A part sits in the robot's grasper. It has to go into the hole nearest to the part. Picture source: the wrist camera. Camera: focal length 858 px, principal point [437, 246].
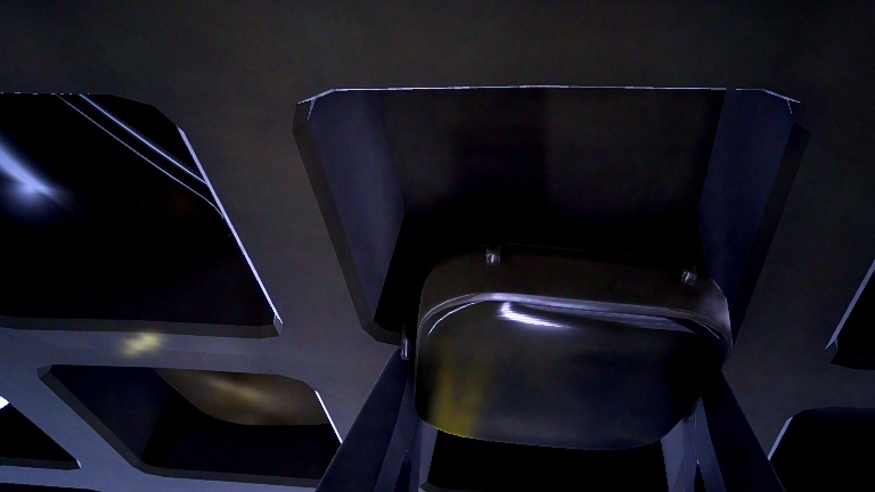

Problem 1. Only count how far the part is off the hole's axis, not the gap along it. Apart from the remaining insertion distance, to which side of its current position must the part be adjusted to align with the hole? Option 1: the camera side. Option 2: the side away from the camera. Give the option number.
1
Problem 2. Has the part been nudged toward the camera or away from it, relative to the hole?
Away from it
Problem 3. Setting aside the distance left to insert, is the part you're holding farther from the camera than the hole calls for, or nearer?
Farther
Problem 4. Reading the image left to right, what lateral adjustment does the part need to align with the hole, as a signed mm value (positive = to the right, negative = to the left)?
-2.6 mm
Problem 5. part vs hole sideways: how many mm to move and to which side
2.6 mm, left
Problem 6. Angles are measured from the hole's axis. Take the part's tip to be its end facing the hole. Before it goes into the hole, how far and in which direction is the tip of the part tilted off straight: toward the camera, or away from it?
3° toward the camera
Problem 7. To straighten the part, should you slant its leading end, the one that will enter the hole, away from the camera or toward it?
away
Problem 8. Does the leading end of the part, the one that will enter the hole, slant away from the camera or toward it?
toward
